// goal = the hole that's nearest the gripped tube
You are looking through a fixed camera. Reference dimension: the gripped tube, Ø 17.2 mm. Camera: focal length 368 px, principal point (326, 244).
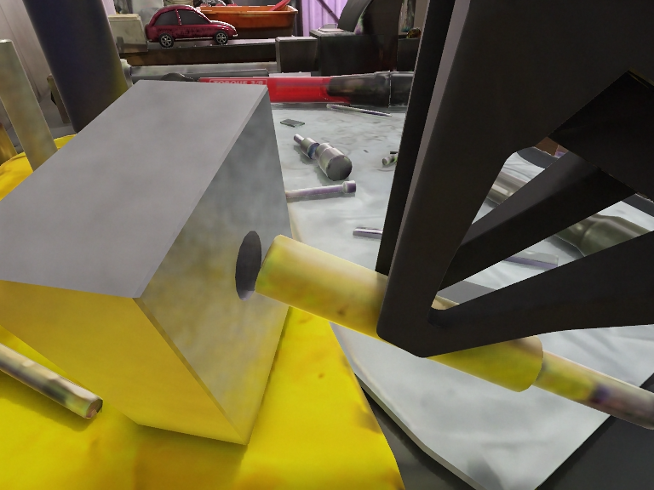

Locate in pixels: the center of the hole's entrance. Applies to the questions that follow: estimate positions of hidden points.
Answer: (249, 265)
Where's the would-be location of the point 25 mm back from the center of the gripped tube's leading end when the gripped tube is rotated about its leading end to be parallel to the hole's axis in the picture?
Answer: (356, 273)
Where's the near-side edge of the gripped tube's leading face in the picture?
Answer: (261, 263)
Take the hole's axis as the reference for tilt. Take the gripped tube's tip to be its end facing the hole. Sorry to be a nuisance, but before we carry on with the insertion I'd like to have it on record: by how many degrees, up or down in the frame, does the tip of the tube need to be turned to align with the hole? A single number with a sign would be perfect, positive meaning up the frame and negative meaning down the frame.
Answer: -14.4°
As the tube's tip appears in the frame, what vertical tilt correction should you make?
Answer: Tip tilted down
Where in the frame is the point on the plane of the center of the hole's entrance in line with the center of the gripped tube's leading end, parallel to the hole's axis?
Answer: (252, 261)
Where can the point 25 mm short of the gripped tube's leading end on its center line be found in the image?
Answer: (350, 295)
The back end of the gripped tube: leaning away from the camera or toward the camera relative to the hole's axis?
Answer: Away
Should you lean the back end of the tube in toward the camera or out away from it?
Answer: toward
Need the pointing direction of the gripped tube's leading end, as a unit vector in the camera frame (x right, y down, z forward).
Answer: [-0.93, -0.36, -0.02]
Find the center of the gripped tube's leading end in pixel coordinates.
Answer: (266, 262)
